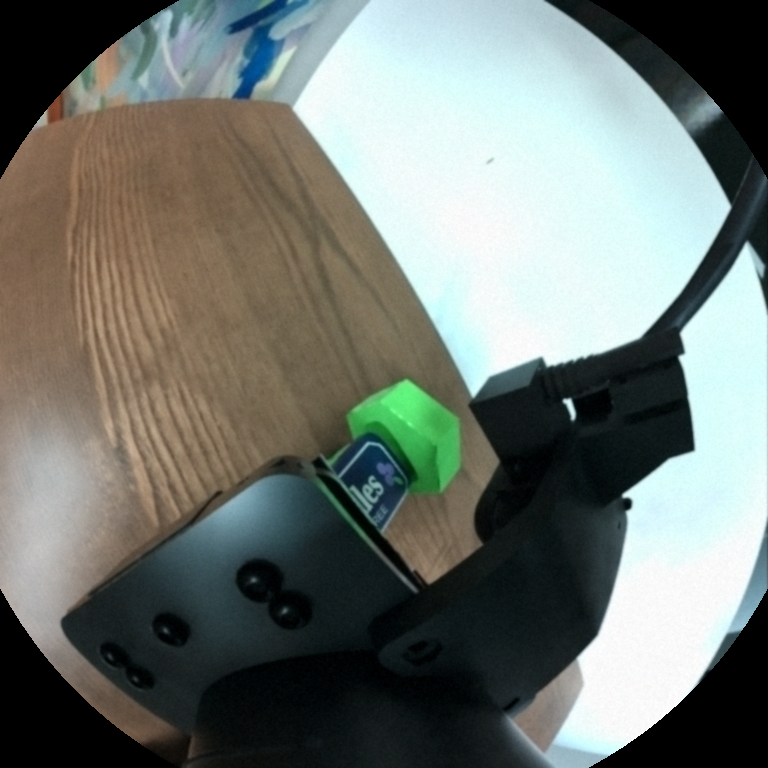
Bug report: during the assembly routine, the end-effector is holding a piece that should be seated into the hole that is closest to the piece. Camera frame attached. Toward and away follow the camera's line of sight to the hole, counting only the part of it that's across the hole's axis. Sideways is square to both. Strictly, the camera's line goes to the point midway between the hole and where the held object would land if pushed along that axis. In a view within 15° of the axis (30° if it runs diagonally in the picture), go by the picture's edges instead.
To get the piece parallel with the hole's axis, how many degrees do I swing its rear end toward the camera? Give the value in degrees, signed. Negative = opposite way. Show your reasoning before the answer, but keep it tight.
Leading end at (384, 461)
20 mm back along its center line: (366, 485)
If it were straight, that would be at (361, 484)
The difference has a component of 2.2 px toward the camera
At about 0.78 px/mm, that's 2.2 / 0.78 = 2.8 mm
Its rear end leans asin(2.8 / 20) = 8° that way, so its leading end points away from the camera
Answer: -8

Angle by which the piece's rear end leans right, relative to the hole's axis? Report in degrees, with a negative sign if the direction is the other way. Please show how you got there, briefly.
Leading end at (384, 461)
20 mm back along its center line: (366, 485)
If it were straight, that would be at (361, 484)
The difference has a component of 4.8 px right
At about 1.92 px/mm, that's 4.8 / 1.92 = 2.5 mm
Its rear end leans asin(2.5 / 20) = 7° that way, so its leading end points left
Answer: 7

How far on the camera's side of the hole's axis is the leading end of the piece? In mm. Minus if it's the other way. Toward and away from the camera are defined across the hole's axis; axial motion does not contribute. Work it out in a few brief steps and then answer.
Leading end at (384, 461), hole at (391, 453)
Gap along the axis ≈ 3.4 mm
Pushed straight in, it lands at (388, 457)
Its miss has a component of 4.8 px away from the camera
Scale that way ≈ 0.94 px/mm
Offset = 4.8 / 0.94 = 5.1 mm
Answer: -5.1

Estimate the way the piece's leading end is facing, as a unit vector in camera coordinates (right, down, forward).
[0.47, -0.46, 0.75]

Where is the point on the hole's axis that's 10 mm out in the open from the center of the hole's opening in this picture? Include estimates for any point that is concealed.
(379, 464)

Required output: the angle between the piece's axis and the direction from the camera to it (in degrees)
52
